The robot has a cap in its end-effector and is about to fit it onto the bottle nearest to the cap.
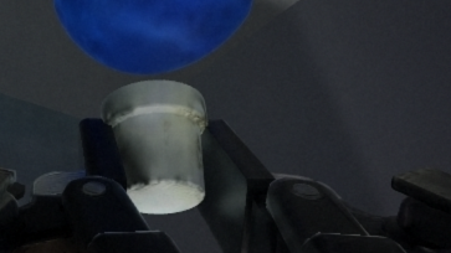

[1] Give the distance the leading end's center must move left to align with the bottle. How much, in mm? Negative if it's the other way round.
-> -0.2

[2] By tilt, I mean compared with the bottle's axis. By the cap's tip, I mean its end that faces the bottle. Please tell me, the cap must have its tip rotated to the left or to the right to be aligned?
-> To the right.

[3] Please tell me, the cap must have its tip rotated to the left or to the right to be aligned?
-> To the right.

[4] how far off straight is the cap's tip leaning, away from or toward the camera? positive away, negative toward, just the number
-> +2°

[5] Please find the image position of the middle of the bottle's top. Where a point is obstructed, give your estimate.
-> (153, 60)

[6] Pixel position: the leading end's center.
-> (151, 106)

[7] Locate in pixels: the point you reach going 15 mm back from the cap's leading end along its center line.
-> (157, 160)

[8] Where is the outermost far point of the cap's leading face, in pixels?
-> (150, 130)

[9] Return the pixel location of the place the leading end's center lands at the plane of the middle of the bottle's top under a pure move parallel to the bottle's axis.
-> (153, 61)

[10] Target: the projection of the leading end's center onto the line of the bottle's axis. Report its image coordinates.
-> (152, 106)

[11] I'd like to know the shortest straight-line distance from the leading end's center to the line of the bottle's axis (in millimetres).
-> 0.3
